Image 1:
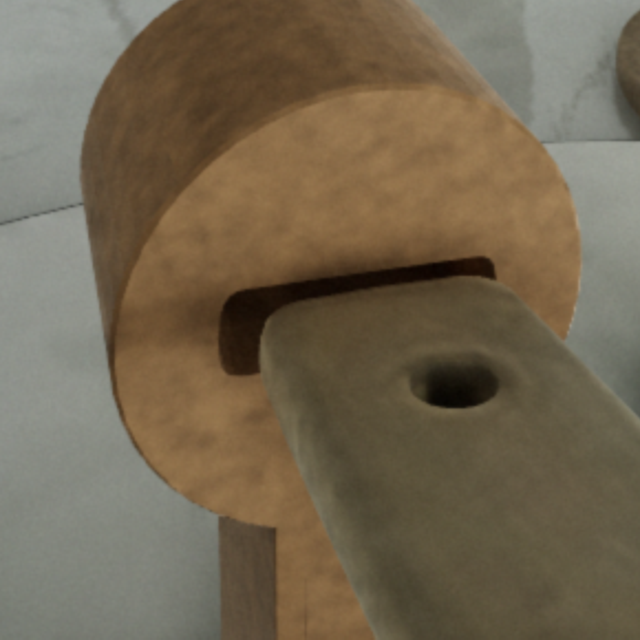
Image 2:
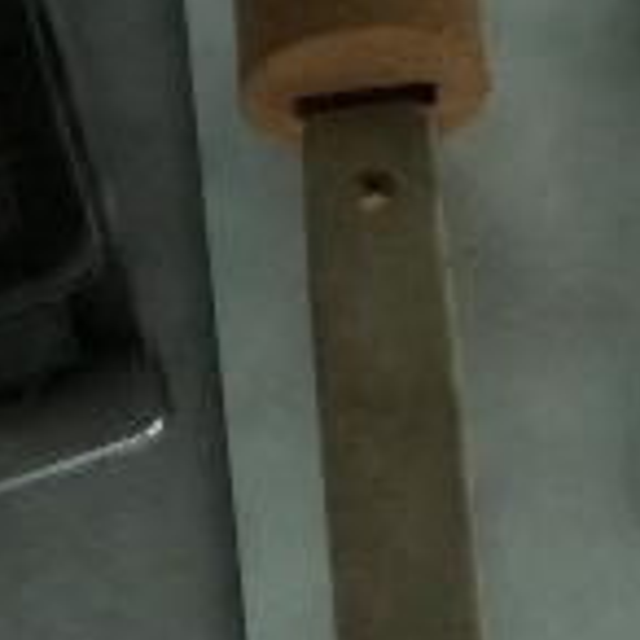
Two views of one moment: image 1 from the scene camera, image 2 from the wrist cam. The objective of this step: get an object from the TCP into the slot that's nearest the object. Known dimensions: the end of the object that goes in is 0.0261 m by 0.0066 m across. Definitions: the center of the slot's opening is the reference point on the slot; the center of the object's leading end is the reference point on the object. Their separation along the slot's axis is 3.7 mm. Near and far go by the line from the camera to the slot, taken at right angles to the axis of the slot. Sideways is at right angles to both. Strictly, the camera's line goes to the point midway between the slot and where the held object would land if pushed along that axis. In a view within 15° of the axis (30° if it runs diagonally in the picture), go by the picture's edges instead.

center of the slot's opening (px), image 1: [362, 315]
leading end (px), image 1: [376, 312]
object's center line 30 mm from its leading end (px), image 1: [502, 490]
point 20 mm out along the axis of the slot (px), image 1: [428, 453]
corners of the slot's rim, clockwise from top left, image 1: [219, 293], [499, 253], [491, 335], [216, 380]
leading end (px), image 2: [365, 112]
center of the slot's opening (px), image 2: [364, 101]
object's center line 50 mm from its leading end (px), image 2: [384, 343]
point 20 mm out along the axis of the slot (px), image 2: [371, 196]
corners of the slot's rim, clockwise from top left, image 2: [287, 98], [436, 80], [438, 105], [296, 121]
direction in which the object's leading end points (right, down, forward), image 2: [-0.07, -0.95, 0.32]
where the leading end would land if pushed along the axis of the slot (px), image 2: [363, 94]
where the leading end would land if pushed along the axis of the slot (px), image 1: [365, 290]
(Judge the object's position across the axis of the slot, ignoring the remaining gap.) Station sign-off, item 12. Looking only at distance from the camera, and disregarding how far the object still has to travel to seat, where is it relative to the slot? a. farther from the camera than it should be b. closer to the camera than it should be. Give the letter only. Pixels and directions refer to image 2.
b
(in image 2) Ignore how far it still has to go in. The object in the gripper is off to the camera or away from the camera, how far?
To the camera, 2.7 mm.
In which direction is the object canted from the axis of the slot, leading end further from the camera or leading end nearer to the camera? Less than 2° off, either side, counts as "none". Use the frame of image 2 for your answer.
further
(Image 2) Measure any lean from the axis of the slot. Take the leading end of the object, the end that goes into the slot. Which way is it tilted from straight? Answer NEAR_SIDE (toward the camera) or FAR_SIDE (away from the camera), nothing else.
FAR_SIDE
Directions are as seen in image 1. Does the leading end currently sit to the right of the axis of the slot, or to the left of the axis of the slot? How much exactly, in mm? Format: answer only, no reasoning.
right, 1.3 mm
